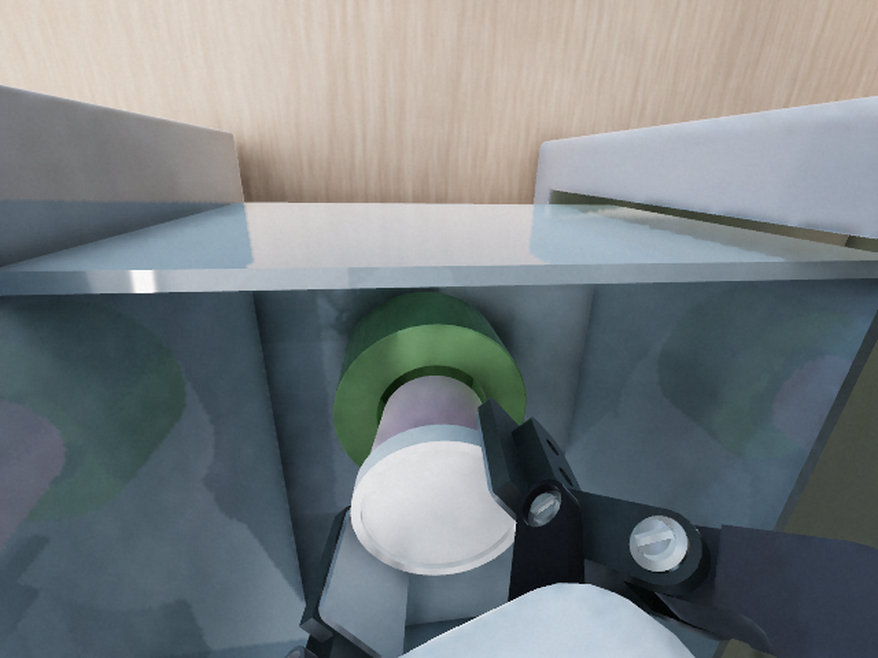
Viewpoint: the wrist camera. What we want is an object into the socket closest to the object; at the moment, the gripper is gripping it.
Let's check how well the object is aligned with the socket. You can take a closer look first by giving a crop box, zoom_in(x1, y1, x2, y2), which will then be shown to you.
zoom_in(240, 290, 510, 560)
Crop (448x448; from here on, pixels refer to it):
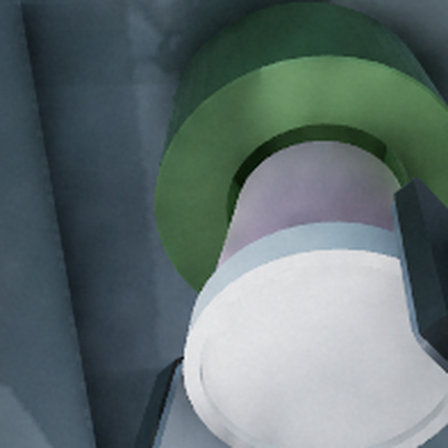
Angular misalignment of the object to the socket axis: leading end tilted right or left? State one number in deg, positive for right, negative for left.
4
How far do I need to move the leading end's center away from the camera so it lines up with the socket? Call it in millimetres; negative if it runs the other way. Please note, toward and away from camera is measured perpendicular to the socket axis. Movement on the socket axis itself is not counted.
2
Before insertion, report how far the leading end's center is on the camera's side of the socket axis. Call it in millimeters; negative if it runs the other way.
2
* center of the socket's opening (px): (319, 205)
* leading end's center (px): (321, 215)
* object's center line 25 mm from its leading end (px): (325, 280)
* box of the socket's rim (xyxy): [225, 123, 409, 279]
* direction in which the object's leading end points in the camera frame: [-0.05, -0.38, 0.93]
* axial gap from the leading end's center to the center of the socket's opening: 7 mm
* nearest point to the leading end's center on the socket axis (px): (322, 221)
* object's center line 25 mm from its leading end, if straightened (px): (334, 280)
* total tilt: 5°
